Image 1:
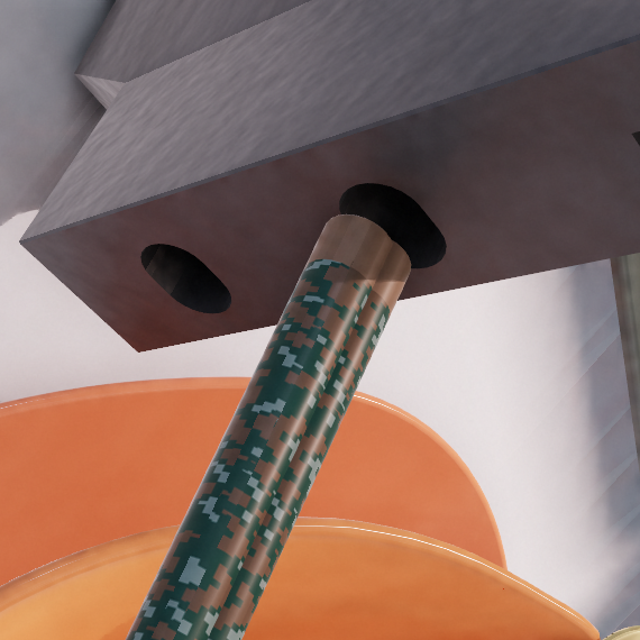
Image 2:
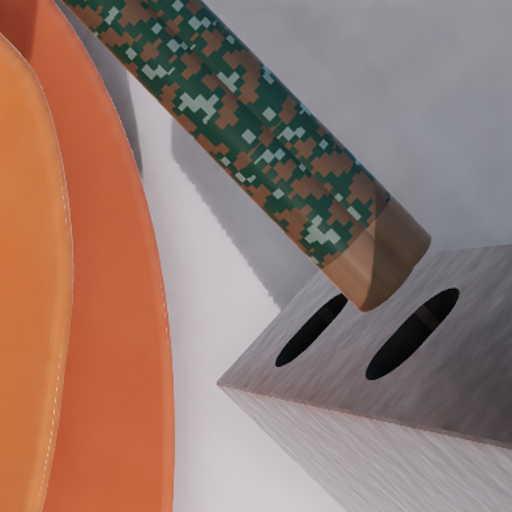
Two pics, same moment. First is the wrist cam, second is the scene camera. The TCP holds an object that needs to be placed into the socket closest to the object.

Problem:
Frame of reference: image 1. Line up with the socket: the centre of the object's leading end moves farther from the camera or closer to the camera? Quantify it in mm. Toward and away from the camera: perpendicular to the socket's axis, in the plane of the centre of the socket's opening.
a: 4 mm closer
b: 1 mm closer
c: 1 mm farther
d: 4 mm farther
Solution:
d
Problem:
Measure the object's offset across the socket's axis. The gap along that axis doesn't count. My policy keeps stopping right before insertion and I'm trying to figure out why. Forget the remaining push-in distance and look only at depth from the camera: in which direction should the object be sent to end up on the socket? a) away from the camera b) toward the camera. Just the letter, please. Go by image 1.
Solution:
a
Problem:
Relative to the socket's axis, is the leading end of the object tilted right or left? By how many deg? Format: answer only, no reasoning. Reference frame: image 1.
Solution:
0 degrees
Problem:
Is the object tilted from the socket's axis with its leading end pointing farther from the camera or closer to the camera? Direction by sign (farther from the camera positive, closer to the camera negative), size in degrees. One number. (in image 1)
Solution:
-1
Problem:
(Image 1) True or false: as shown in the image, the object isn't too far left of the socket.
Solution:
False
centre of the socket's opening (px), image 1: (392, 227)
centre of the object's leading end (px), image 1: (369, 245)
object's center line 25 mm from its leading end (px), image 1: (298, 396)
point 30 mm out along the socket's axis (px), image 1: (312, 400)
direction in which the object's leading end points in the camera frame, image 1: [0.36, -0.78, 0.51]
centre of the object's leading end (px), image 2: (398, 276)
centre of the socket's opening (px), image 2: (411, 333)
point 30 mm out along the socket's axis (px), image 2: (255, 171)
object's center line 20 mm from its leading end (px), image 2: (292, 167)
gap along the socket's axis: 7 mm
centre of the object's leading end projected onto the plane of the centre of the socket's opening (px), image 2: (434, 314)
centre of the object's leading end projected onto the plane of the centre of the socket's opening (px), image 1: (387, 207)
